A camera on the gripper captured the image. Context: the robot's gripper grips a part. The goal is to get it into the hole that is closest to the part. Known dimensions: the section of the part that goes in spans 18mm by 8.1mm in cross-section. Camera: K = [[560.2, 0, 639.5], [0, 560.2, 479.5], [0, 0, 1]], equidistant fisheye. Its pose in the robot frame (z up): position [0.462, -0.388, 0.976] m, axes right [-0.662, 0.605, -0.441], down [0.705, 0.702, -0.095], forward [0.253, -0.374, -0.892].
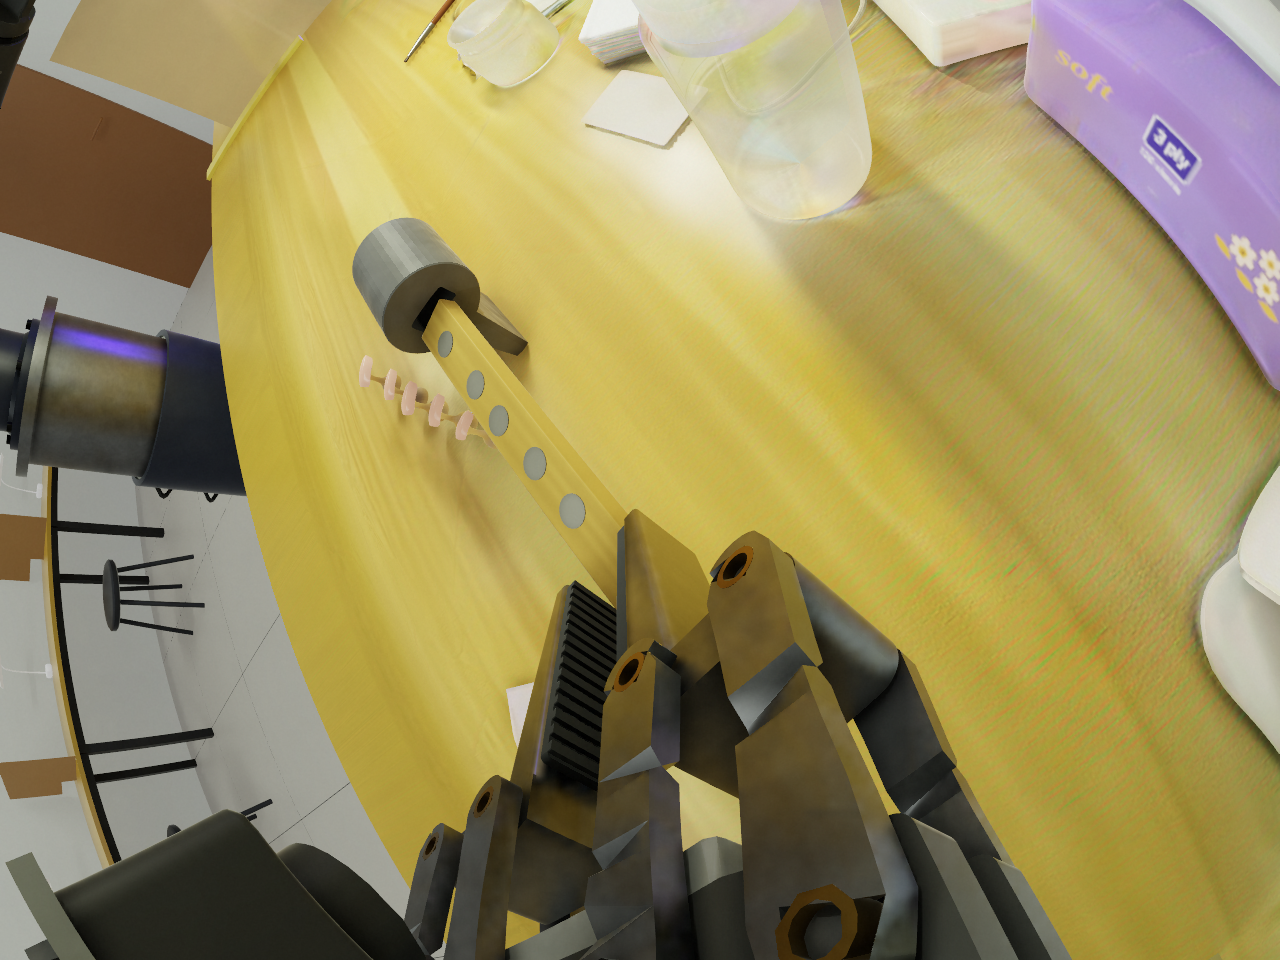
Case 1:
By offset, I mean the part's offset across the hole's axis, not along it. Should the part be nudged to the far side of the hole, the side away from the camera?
No
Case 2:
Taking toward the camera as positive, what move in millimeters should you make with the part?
3.2 mm
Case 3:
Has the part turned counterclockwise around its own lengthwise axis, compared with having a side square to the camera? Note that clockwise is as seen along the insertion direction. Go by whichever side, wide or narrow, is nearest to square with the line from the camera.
Yes
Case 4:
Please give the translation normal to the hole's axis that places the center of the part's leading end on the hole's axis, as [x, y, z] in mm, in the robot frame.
[-1.8, 0.0, 2.7]
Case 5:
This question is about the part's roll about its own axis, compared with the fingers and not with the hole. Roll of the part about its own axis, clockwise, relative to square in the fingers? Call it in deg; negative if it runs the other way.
-14.4
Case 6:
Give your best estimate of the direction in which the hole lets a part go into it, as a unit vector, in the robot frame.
[0.00, -1.00, 0.00]
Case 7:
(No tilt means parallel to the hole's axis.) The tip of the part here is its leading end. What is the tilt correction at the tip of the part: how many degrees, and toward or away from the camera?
1.9° toward the camera
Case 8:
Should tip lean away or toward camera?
toward
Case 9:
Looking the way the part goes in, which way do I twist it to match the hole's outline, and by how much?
Clockwise, 12.5°
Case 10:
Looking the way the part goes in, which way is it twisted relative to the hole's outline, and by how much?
Counterclockwise, 12.5°
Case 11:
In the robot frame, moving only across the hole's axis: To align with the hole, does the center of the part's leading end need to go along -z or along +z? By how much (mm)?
+z, 2.7 mm
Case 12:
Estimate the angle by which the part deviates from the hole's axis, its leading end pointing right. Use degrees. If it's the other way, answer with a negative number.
0.1
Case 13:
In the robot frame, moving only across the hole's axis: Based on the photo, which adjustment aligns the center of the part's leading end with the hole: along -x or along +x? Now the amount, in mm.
-x, 1.8 mm
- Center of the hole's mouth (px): (433, 310)
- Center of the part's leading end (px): (437, 319)
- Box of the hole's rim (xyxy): [409, 285, 456, 333]
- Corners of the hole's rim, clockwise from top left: (439, 285), (456, 294), (427, 333), (409, 326)
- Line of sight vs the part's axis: 40.3 degrees
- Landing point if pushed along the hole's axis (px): (435, 316)
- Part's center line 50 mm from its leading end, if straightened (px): (498, 401)
